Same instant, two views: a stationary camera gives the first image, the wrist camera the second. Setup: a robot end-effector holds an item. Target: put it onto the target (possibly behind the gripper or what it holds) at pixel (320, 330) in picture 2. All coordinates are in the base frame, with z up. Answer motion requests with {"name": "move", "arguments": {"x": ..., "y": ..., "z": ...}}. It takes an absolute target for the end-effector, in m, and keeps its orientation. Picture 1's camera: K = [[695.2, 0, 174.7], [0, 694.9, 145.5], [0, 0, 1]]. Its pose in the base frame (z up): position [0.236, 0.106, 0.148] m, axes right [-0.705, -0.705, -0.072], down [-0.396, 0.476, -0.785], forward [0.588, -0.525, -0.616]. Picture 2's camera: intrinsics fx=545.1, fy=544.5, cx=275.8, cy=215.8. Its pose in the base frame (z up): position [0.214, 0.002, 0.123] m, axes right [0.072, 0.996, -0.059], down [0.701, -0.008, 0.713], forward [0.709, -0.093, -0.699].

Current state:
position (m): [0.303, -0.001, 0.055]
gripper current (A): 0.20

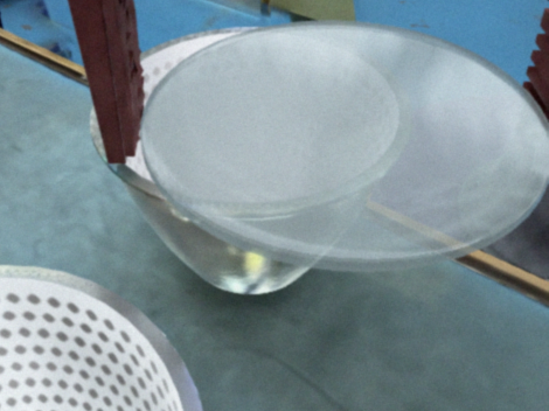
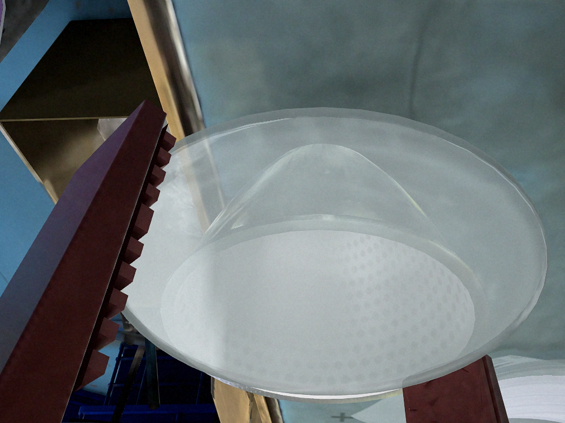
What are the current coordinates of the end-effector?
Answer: [0.303, -0.001, 0.055]
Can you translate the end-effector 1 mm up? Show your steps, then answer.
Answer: Now at [0.303, -0.001, 0.055]
Move by [0.000, 0.000, 0.001]
x: 0.303 + 0.000 = 0.303
y: -0.001 + 0.000 = -0.001
z: 0.055 + 0.001 = 0.056
Answer: {"name": "move", "arguments": {"x": 0.303, "y": -0.001, "z": 0.056}}
